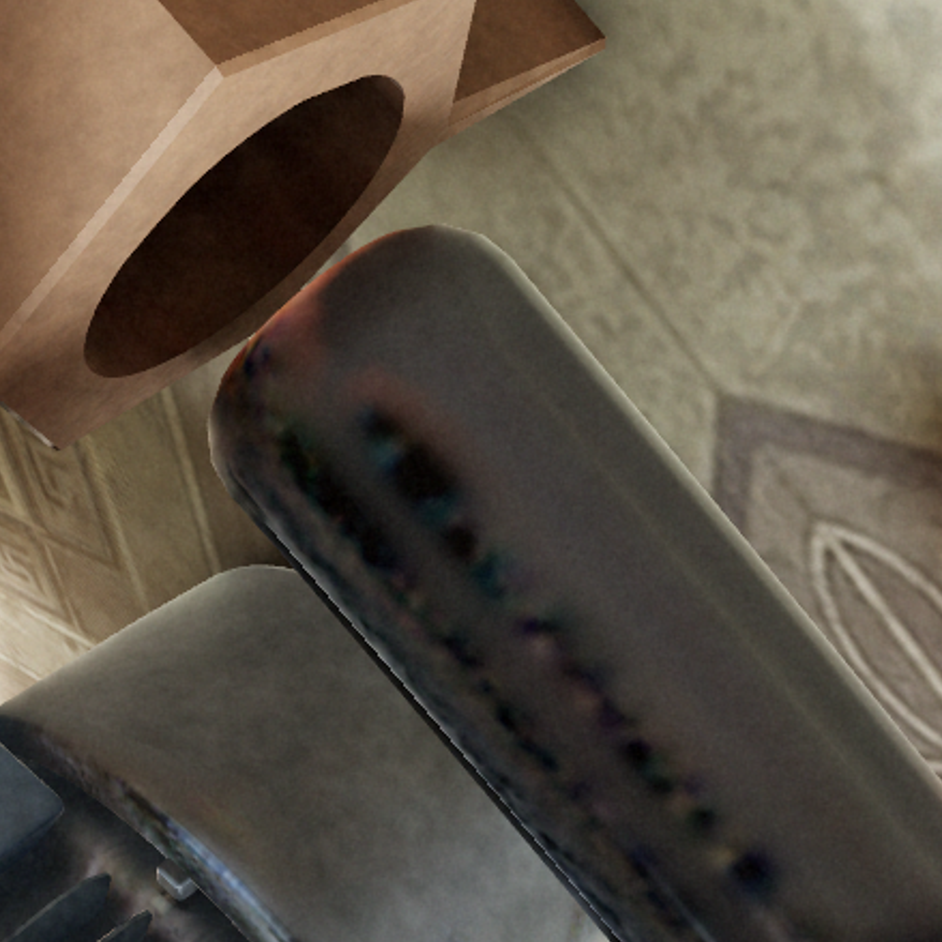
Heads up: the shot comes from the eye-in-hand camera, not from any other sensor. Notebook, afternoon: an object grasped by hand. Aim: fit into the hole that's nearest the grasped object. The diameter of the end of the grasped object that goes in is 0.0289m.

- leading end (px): [314, 311]
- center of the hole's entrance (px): [250, 235]
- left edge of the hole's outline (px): [96, 377]
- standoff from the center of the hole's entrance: 6.1 mm
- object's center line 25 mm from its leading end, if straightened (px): [526, 550]
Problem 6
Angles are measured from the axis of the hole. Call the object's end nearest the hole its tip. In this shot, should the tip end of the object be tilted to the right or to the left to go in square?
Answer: It should be tilted to the left.
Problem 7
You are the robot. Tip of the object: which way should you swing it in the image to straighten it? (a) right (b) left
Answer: b
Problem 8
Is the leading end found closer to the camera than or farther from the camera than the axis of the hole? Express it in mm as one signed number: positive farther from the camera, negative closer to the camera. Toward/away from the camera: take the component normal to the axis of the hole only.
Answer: +5.1
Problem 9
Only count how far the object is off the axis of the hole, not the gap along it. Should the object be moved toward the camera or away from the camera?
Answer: toward the camera
